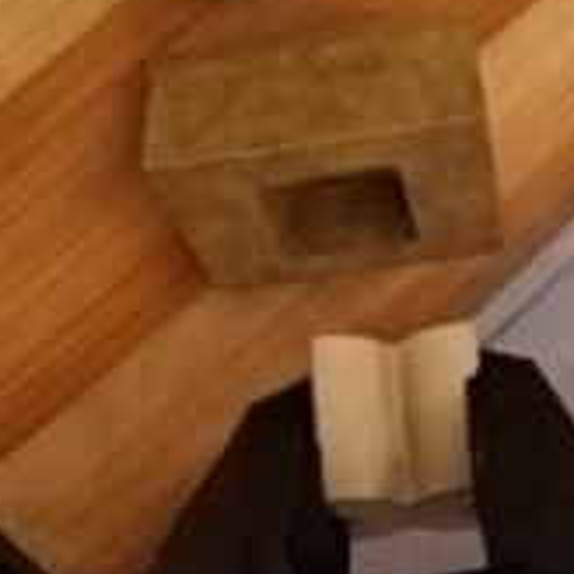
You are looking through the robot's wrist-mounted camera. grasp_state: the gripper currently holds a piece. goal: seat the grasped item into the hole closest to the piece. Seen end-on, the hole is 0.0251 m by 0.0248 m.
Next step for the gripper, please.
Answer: Twist the piece 7° counterclockwise, as seen from its tail end. Shift the piece 7 mm left and 4 mm farther from the camera. Then guide it straight in.
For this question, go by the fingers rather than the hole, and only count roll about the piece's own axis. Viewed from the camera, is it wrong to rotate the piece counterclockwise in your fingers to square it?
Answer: No
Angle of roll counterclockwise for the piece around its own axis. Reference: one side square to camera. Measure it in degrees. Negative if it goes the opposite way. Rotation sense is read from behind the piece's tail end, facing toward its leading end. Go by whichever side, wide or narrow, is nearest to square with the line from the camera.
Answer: -1
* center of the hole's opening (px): (339, 215)
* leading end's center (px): (393, 362)
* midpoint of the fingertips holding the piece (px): (402, 421)
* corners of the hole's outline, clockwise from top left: (251, 187), (398, 164), (419, 240), (287, 259)
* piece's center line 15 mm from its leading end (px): (403, 451)
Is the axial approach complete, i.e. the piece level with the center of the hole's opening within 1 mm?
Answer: no
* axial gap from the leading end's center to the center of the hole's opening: 31 mm
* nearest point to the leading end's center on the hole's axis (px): (349, 376)
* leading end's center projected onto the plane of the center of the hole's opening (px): (379, 200)
